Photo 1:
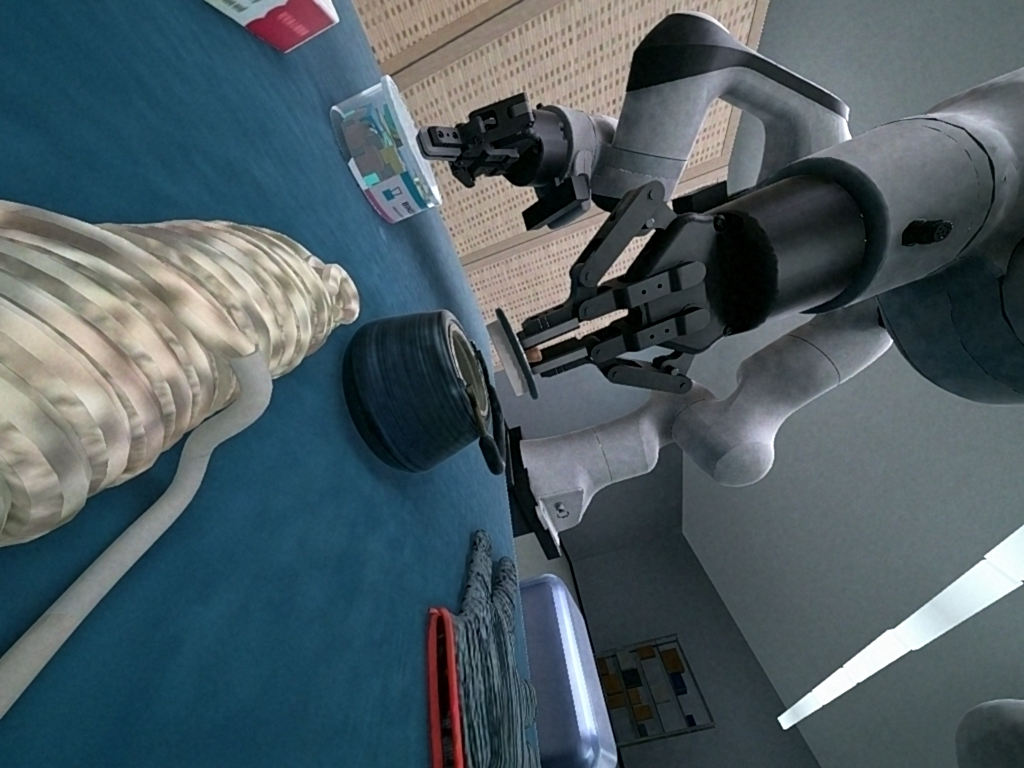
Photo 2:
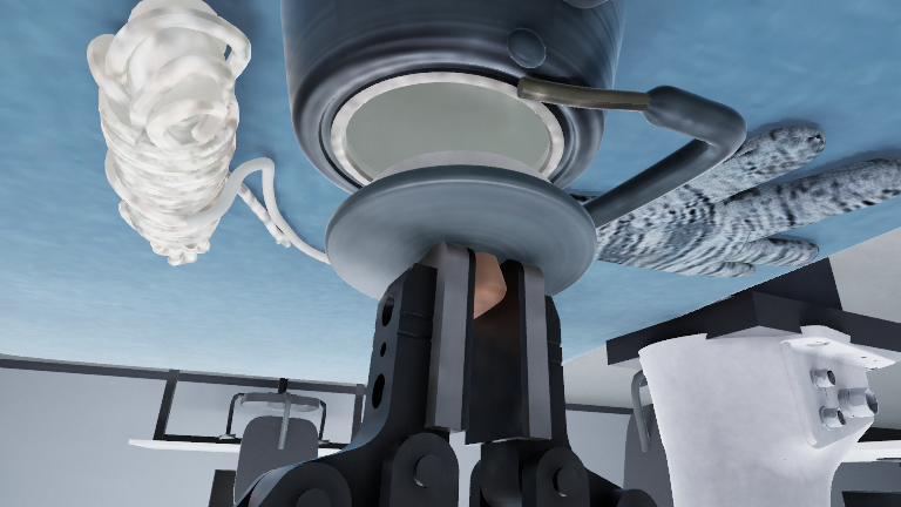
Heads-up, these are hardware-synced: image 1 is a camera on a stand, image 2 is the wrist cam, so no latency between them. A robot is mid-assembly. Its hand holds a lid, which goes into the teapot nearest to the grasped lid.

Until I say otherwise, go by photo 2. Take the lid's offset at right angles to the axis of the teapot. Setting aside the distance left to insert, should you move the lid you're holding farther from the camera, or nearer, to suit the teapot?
Farther
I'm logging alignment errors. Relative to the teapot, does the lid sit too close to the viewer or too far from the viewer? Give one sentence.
It sits too close to the viewer.
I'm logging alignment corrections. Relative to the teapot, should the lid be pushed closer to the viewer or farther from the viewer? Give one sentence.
It should be pushed farther from the viewer.
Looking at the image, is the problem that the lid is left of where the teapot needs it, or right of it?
It's right of it.
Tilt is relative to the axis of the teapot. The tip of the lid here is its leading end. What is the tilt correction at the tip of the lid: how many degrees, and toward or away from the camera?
7° toward the camera
